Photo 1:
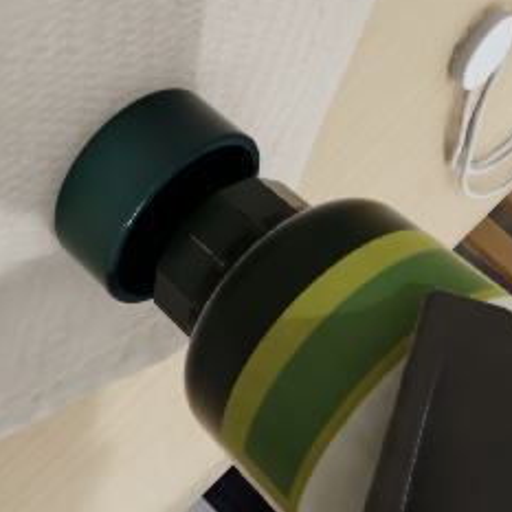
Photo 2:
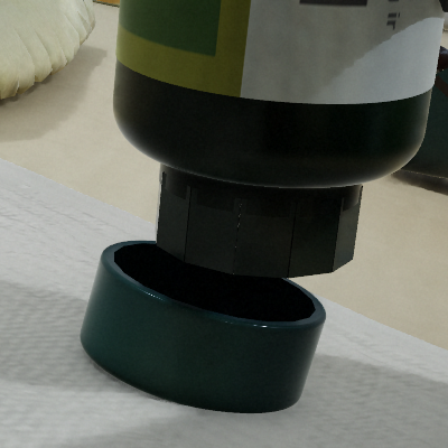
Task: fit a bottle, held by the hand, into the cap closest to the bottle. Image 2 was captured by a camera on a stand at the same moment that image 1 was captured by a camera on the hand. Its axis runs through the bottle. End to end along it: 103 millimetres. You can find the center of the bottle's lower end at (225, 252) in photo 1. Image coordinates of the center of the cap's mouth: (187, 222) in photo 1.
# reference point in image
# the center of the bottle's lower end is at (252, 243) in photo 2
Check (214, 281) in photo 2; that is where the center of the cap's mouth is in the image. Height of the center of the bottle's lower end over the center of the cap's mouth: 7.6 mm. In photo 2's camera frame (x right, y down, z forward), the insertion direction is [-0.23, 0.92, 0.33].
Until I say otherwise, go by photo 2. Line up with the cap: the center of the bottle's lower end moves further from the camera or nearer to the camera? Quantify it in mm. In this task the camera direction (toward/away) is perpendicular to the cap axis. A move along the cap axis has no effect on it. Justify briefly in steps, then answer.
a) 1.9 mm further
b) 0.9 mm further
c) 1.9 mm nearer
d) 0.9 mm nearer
Photo 2: leading end at (252, 243), cap at (214, 281)
Photo 1: leading end at (225, 252), cap at (187, 222)
Let g be the gap along the axis, d the offset away from photo 2's camera, and s the offset to the right in photo 2
s ≈ 4.3 mm
In photo 2 it looks 7.8 mm out along the axis: 0.96 g + 0.28 d = 7.8
In photo 1 it looks -0.5 mm across the axis (down is positive): -0.95 d + 0.3 s = -0.5
Solving: g = 7.6 mm, d = 1.9 mm
=> c

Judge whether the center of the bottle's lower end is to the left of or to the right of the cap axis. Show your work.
Leading end at (252, 243), cap at (214, 281)
Gap along the axis ≈ 7.6 mm
Pushed straight in, it lands at (240, 286)
Its miss has a component of 26.0 px to the right
Scale that way ≈ 6.02 px/mm
Offset = 26.0 / 6.02 = 4.3 mm
=> right

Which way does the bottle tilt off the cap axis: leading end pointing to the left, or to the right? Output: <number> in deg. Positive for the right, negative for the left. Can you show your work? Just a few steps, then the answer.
Leading end at (252, 243)
30 mm back along its center line: (272, 65)
If it were straight, that would be at (304, 69)
The difference has a component of 31.1 px to the left
At about 6.3 px/mm, that's 31.1 / 6.3 = 4.9 mm
Its rear end leans asin(4.9 / 30) = 9° that way, so its leading end points to the right
=> 9

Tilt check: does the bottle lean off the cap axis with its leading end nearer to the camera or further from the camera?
further

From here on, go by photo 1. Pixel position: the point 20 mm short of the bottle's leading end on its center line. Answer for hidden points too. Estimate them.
(297, 317)

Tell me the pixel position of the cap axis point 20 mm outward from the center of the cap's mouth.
(264, 291)

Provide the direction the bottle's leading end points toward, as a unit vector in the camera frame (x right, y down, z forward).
[-0.62, -0.57, 0.54]

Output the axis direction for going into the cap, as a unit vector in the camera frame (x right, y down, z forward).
[-0.69, -0.62, 0.38]

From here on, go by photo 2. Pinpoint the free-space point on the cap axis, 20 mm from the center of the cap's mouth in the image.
(247, 168)

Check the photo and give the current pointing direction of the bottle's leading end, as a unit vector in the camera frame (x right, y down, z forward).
[-0.06, 0.93, 0.36]

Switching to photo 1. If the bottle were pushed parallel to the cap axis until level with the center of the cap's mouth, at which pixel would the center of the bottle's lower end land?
(197, 227)
